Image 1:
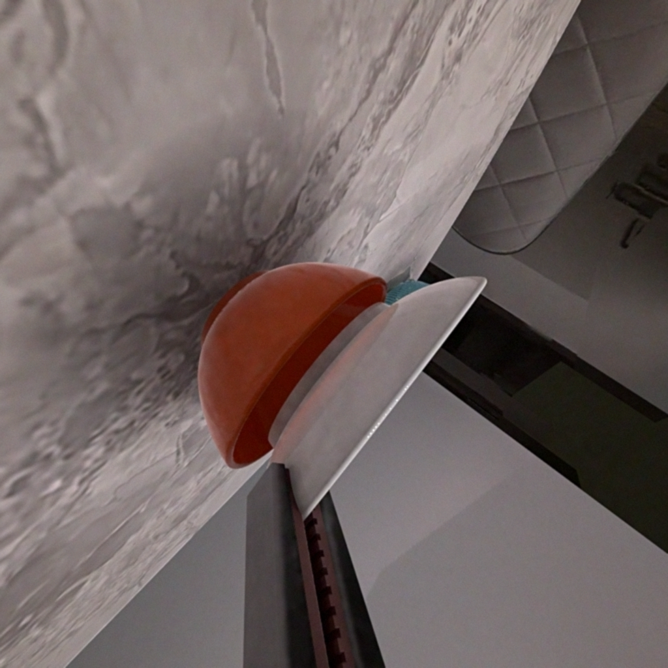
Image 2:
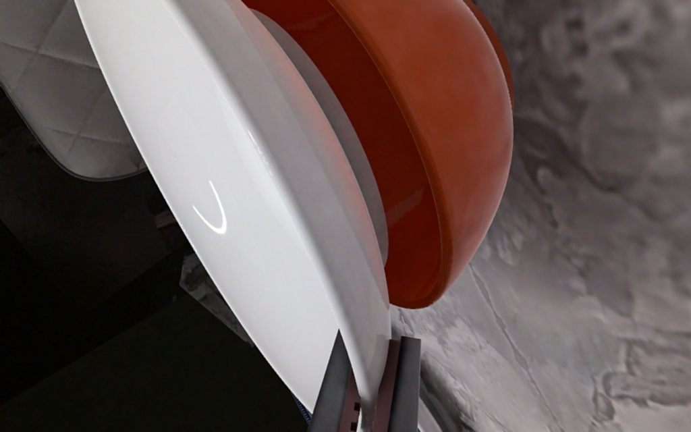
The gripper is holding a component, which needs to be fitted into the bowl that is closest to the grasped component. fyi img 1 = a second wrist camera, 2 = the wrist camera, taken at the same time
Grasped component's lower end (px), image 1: [330, 373]
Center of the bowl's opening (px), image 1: [318, 375]
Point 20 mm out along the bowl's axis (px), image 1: [349, 401]
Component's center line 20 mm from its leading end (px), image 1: [361, 398]
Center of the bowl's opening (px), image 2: [313, 143]
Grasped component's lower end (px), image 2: [297, 152]
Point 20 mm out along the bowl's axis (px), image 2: [254, 175]
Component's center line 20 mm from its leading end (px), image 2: [239, 183]
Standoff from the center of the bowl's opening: 0.40 cm
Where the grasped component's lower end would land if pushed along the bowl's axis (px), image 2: [308, 146]
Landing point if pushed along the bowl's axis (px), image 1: [324, 368]

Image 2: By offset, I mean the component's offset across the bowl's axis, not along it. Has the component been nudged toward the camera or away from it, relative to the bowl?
Away from it

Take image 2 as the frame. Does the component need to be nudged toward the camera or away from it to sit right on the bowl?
Toward it

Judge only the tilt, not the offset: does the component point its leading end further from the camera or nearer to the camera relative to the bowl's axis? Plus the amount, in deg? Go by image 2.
Further, 0.2°

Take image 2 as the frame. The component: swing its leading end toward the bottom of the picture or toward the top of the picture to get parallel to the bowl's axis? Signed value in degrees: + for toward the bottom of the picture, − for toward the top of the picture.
-1.0

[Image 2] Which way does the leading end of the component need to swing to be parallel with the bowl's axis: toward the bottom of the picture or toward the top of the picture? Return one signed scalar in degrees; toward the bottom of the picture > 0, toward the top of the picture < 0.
-1.0

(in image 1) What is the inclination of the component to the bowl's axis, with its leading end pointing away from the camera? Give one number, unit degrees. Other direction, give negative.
-0.9
